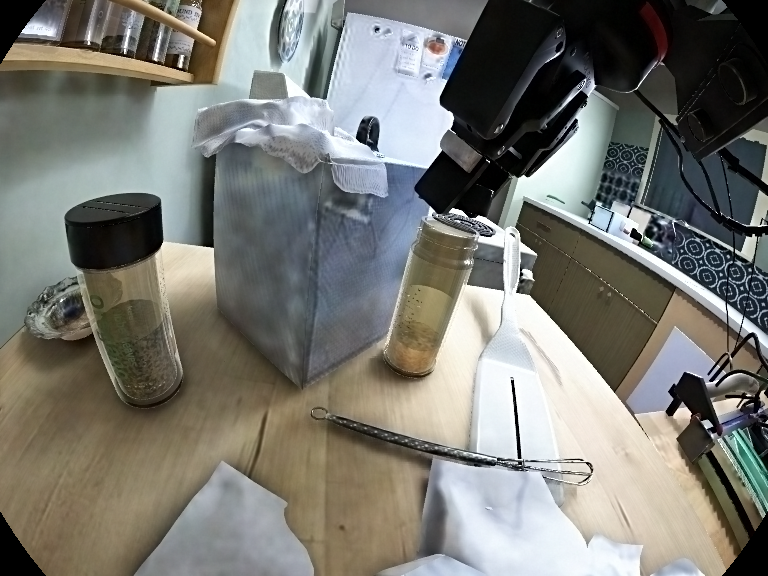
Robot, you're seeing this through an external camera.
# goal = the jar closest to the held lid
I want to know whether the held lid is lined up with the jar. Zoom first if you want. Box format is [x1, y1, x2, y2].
[390, 150, 520, 280]
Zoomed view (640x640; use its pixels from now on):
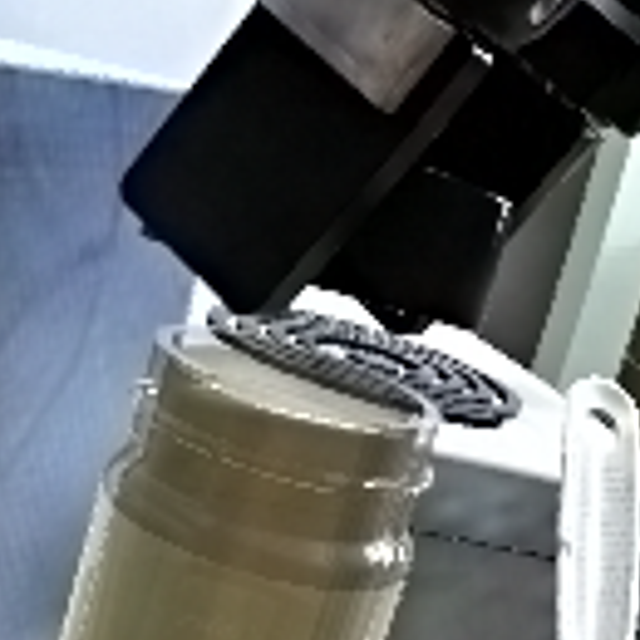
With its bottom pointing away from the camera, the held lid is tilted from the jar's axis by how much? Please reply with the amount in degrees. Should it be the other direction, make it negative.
-7
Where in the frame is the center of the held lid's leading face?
(310, 283)
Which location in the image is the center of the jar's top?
(299, 372)
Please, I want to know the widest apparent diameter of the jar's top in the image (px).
298 px
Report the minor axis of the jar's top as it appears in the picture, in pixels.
60 px
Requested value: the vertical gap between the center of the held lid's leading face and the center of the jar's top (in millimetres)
11.6 mm
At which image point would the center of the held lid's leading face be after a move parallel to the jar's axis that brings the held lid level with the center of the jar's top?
(284, 375)
